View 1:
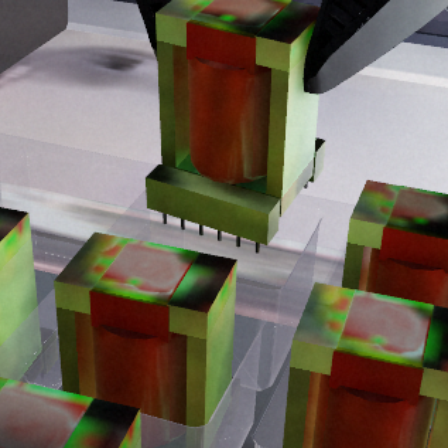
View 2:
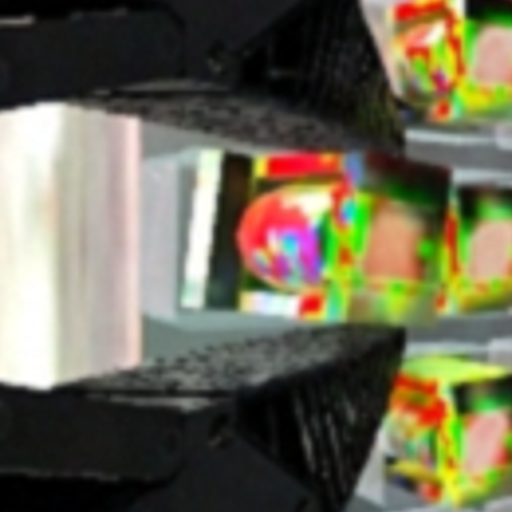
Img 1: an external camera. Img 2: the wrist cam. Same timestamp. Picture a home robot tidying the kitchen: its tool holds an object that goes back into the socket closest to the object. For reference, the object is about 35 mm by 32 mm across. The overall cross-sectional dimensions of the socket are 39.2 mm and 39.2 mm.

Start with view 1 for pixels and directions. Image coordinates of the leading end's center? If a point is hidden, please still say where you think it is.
(237, 204)

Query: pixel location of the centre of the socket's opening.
(228, 231)

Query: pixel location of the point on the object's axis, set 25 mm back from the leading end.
(239, 118)

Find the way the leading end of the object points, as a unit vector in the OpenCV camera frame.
[-0.02, 0.78, 0.63]

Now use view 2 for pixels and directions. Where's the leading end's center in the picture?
(262, 239)

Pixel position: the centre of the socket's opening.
(273, 241)

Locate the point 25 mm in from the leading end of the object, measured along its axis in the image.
(323, 239)

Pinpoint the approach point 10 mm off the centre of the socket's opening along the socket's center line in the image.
(291, 242)

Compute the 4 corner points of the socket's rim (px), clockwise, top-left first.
(178, 145), (359, 160), (356, 325), (174, 333)

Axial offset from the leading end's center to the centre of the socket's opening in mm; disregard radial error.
5.6 mm

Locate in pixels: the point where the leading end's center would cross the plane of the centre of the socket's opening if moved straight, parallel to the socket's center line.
(252, 238)

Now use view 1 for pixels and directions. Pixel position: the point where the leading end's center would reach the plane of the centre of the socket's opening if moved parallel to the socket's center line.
(236, 223)

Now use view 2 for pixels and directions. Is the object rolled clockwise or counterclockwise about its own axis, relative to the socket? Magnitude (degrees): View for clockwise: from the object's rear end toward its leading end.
6° clockwise

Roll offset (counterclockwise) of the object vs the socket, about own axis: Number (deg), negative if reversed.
-6

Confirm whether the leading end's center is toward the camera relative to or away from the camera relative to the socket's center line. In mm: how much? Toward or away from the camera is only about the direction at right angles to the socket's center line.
4.5 mm toward

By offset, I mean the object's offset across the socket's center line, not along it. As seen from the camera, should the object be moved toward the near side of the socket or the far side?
far

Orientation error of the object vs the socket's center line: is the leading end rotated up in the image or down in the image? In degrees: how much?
1° down

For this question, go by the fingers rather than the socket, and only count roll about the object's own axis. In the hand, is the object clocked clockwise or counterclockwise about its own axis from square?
clockwise

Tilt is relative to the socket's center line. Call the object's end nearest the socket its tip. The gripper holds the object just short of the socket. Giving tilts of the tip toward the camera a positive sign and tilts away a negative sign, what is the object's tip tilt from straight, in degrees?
+6°

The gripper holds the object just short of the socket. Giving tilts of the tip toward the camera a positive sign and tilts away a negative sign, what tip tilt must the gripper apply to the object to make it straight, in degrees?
-6°
